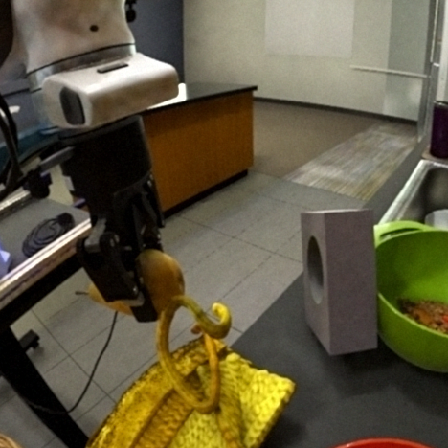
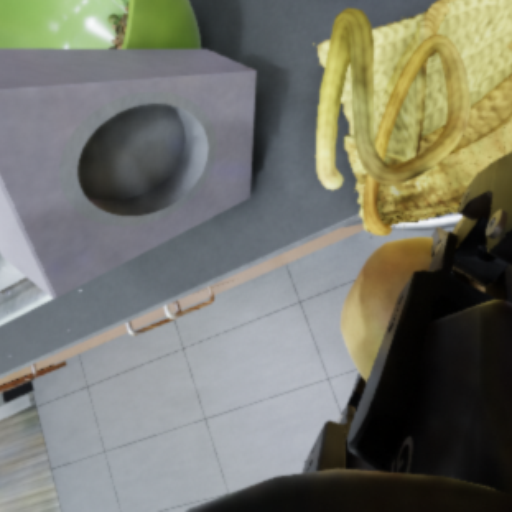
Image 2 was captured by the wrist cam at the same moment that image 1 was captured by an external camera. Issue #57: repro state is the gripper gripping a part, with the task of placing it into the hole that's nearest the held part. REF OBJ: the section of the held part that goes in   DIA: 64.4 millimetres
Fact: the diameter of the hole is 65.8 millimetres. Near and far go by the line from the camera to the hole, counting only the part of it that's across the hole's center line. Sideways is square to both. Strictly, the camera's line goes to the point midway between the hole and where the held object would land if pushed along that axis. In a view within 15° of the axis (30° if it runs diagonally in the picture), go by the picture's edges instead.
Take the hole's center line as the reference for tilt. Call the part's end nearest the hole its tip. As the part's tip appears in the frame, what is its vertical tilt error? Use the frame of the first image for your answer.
Tip tilted up
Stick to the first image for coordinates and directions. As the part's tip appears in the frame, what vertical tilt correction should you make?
Tip tilted down
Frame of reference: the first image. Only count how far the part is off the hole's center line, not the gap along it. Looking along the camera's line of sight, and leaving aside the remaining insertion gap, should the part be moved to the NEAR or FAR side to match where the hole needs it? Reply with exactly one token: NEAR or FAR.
NEAR
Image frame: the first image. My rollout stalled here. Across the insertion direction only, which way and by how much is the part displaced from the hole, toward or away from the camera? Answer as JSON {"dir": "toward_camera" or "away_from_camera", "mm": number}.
{"dir": "away_from_camera", "mm": 3}
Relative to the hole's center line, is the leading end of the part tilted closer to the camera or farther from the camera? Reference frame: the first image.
Closer
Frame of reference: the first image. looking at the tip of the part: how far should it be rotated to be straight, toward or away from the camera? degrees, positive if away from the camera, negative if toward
+6°
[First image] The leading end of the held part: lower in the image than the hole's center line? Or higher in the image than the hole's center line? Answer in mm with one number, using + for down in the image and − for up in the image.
2
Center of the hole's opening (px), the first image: (314, 269)
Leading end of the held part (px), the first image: (181, 280)
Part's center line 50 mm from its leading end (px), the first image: (133, 287)
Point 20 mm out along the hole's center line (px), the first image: (294, 271)
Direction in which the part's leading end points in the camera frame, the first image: [0.98, -0.17, 0.09]
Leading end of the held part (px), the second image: (355, 280)
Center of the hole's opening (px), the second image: (154, 162)
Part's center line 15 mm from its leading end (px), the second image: (385, 296)
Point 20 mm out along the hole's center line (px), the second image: (181, 178)
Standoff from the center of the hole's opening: 127 mm
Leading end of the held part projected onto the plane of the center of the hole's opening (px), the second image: (158, 164)
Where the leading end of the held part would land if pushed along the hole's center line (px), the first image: (314, 271)
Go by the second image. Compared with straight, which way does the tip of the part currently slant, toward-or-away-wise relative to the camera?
Toward the camera
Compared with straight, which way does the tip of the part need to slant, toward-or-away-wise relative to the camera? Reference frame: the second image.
Away from the camera
